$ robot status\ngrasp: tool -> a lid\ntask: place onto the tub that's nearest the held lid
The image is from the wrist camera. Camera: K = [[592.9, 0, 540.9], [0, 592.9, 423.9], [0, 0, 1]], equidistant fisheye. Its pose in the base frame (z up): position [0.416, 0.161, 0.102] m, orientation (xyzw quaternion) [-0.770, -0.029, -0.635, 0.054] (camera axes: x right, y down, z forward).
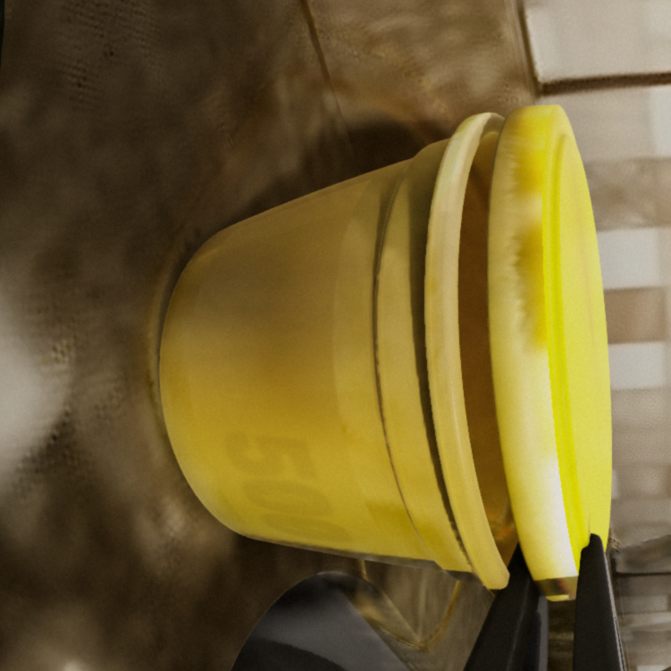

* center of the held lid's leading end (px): (552, 352)
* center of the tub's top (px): (532, 357)
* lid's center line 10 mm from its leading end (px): (593, 350)
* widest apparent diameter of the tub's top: 490 px
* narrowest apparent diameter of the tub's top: 113 px
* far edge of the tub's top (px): (566, 354)
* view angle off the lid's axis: 80.8 degrees
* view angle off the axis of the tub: 78.7 degrees
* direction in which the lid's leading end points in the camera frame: [-0.98, 0.05, 0.18]
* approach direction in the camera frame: [-0.98, 0.05, 0.19]
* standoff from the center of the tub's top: 4 mm
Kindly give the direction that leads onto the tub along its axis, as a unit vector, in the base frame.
[0.00, 0.00, -1.00]
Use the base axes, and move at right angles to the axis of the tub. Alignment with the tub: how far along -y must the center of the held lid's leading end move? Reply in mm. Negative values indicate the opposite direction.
+2
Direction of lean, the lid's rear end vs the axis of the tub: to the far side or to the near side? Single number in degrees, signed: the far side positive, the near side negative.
+0.2
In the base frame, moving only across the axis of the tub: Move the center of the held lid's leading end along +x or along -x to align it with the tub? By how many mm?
-x, 5 mm
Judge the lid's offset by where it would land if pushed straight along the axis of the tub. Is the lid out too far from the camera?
Yes
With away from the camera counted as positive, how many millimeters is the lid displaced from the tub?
5 mm
